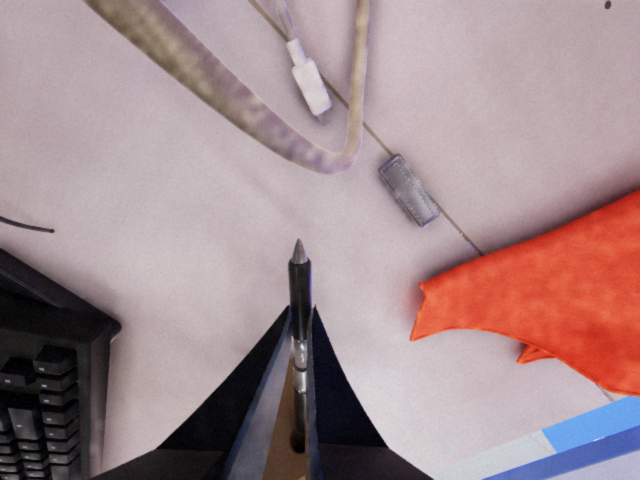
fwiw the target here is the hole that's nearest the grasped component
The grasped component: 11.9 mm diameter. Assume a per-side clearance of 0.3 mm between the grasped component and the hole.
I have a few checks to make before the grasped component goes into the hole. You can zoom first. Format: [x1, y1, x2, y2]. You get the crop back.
[260, 360, 370, 470]
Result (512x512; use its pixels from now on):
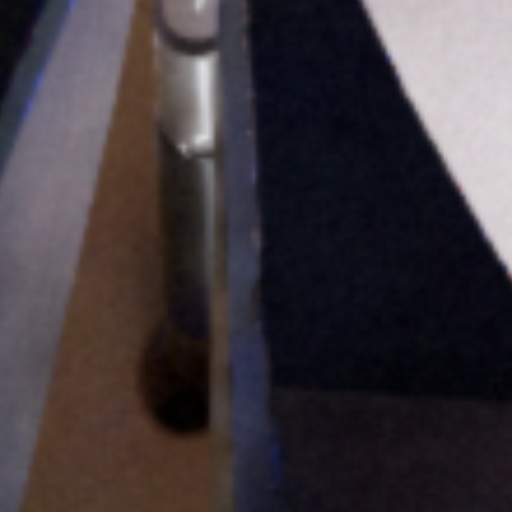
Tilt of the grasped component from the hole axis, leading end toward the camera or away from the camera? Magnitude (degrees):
0°
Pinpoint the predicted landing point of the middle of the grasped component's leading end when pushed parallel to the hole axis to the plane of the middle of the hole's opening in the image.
(207, 296)
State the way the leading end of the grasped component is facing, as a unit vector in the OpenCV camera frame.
[-0.01, 0.91, 0.42]
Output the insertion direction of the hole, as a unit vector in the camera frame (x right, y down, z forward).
[-0.02, 0.91, 0.42]
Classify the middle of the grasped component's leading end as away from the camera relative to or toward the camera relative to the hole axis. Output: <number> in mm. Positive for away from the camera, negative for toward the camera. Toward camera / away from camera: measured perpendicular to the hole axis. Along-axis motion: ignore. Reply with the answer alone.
8
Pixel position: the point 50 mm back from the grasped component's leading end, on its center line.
(200, 53)
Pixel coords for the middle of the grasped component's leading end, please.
(207, 293)
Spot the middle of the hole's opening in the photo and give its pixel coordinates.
(188, 371)
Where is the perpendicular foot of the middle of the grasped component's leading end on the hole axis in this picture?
(188, 368)
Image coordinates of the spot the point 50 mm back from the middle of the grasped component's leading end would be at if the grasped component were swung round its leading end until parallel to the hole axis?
(204, 53)
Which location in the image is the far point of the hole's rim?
(188, 314)
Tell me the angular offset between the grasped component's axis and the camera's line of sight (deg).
26°
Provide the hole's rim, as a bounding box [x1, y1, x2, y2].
[140, 314, 236, 432]
